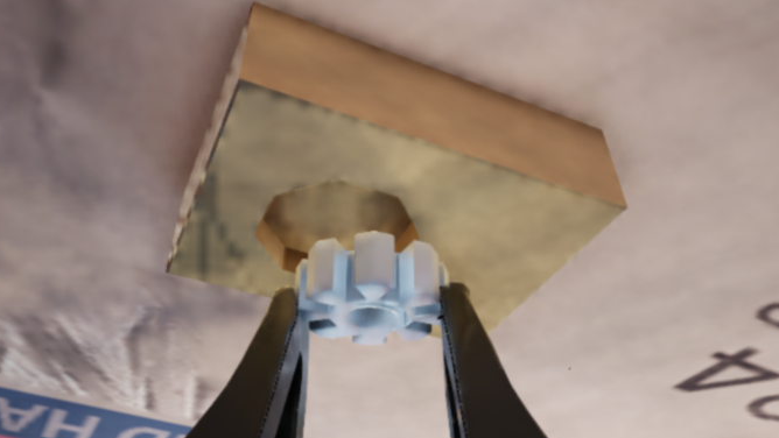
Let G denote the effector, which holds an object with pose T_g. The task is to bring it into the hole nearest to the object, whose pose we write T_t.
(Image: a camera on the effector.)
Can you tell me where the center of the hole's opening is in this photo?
(337, 235)
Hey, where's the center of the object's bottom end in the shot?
(372, 267)
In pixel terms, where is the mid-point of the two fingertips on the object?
(373, 299)
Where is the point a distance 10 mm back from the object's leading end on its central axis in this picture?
(371, 309)
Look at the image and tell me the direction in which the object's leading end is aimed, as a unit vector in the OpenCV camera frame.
[0.02, -0.85, 0.52]
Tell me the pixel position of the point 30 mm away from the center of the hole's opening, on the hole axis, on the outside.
(333, 351)
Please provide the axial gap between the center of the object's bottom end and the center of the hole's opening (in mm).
10.4
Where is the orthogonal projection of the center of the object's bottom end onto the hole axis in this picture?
(335, 272)
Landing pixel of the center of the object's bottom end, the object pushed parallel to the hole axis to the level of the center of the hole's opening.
(371, 230)
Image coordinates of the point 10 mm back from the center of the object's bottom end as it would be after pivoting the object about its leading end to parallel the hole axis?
(372, 305)
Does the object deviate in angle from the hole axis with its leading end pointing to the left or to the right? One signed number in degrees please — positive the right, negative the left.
1
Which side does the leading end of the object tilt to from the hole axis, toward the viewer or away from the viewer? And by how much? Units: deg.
10° toward
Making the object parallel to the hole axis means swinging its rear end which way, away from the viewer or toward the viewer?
toward
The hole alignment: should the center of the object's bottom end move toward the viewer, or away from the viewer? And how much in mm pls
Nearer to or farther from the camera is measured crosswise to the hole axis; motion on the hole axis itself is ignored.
2.1 mm away
